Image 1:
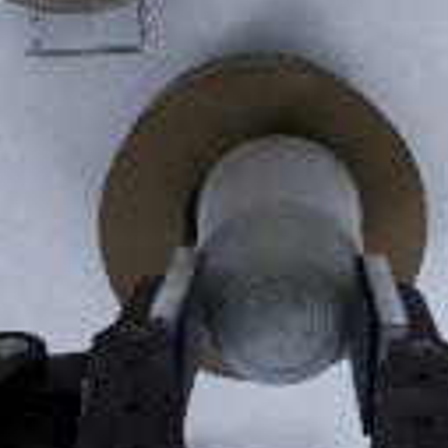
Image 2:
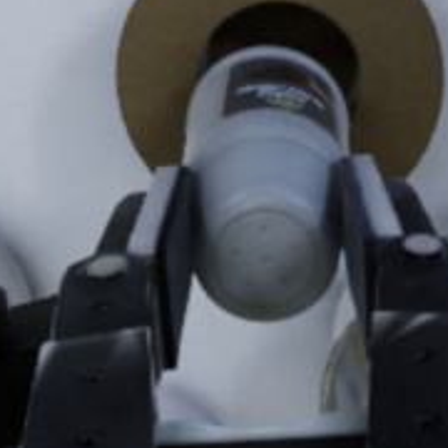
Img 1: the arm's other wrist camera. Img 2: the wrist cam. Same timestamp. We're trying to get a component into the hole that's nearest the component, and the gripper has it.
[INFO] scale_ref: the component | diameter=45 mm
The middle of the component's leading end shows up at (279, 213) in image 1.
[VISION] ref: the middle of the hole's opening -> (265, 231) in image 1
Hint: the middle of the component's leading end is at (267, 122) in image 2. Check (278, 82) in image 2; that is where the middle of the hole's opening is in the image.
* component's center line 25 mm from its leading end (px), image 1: (279, 244)
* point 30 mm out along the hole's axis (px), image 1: (270, 268)
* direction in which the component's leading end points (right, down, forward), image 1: [0.00, -0.22, 0.98]
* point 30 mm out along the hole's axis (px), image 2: (272, 119)
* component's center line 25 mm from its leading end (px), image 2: (266, 157)
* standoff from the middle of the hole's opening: 10 mm
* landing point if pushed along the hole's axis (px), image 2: (269, 110)
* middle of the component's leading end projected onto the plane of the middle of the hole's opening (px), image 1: (277, 203)

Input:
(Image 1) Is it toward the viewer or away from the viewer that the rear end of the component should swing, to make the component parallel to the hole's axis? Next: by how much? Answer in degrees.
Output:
0 degrees

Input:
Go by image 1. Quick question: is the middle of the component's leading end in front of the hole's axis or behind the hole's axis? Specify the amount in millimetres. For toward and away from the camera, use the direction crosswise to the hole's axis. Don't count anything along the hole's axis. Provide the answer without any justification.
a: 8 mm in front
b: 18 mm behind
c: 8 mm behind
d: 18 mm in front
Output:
a

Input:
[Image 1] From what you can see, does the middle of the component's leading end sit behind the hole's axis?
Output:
no

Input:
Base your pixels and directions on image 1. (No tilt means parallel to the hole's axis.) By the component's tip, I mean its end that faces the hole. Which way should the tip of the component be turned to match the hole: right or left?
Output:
Left

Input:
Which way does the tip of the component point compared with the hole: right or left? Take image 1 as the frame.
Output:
Right
